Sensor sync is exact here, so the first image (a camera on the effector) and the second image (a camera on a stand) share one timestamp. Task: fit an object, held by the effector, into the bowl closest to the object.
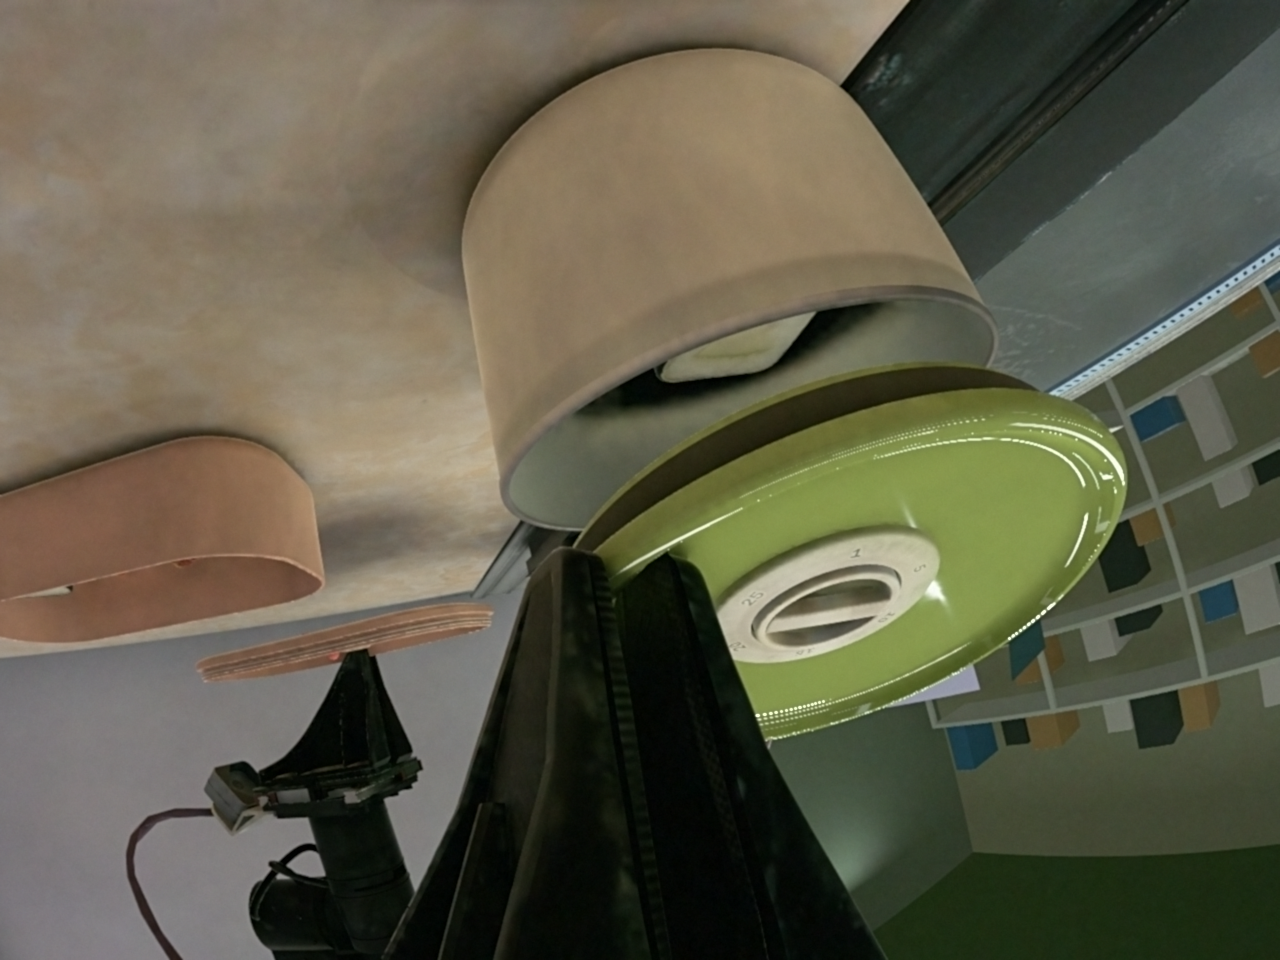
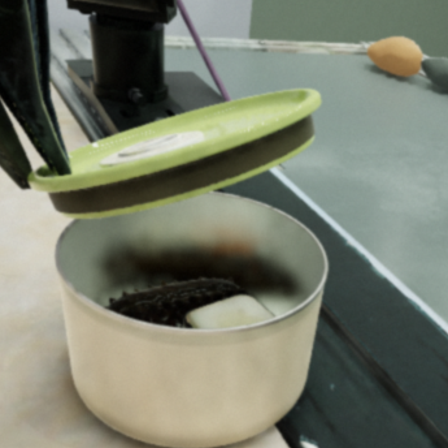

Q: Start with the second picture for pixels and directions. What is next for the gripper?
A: Swing the object's back end 21° right and 13° towards the camera, pivoting on its leading end. Shift the object 5.0 mm right and 8.0 mm towards the camera. Then guide it straight in.

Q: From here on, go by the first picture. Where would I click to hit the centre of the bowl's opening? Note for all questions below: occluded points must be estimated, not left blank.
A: (759, 442)

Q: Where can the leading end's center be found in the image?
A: (829, 573)

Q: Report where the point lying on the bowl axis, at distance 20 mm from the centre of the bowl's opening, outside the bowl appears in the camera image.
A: (789, 526)

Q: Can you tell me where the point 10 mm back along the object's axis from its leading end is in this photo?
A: (845, 616)

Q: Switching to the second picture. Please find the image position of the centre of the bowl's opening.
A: (196, 250)

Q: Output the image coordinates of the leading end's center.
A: (188, 169)

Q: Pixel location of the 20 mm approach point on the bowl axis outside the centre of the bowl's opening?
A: (199, 208)

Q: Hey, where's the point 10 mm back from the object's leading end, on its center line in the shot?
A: (179, 145)

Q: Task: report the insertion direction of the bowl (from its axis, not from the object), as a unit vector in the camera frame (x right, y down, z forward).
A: [-0.15, 0.78, 0.61]

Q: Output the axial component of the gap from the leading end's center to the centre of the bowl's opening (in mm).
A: 32.6

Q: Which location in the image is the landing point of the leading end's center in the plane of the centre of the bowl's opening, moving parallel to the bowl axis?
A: (185, 240)

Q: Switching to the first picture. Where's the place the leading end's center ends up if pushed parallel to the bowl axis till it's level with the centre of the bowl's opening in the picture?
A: (777, 424)
